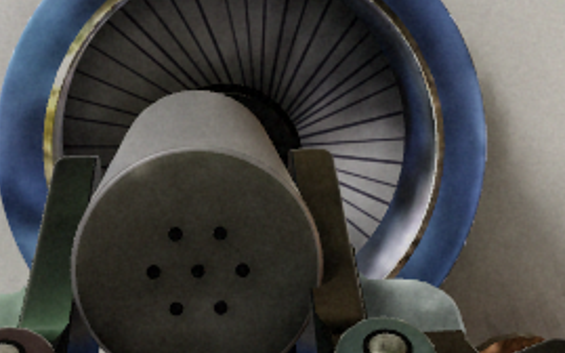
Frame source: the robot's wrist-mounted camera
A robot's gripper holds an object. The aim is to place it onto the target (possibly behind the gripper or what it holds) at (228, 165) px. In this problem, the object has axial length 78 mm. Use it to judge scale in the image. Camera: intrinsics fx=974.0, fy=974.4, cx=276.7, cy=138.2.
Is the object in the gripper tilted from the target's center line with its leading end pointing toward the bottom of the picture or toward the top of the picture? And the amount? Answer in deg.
2° up
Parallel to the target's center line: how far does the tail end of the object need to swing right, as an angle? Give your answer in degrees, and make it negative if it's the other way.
+3
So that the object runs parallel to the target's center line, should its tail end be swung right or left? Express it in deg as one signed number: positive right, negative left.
+3
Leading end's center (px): (197, 167)
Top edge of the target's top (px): (227, 93)
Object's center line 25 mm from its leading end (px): (197, 190)
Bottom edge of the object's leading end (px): (197, 242)
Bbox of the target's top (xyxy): [156, 94, 298, 235]
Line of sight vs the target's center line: 9°
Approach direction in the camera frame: [-0.14, -0.10, 0.99]
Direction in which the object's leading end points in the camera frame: [-0.08, -0.14, 0.99]
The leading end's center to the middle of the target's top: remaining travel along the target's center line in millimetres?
Hard to tell from nearly end-on: roughly 0 to 9 mm. A side view would settle it.
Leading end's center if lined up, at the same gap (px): (229, 167)
